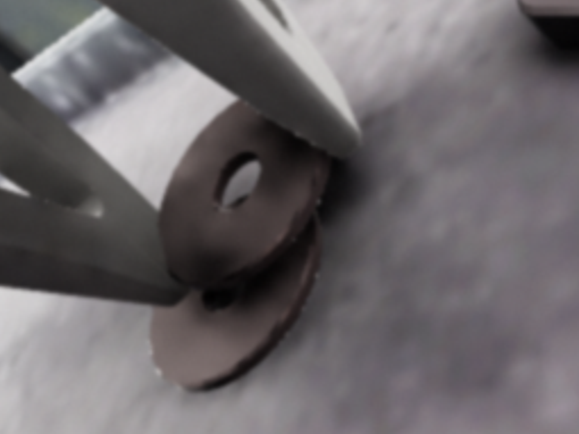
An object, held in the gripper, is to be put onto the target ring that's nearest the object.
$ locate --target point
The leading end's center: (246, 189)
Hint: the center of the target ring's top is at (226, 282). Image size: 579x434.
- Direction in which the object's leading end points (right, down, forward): [0.64, 0.47, 0.60]
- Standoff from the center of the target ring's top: 4 mm
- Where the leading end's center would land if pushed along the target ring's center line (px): (269, 206)
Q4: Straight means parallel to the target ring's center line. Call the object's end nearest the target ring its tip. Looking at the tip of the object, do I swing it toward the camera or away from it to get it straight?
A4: Toward
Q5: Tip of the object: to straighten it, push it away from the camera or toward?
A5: Toward
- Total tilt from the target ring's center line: 5°
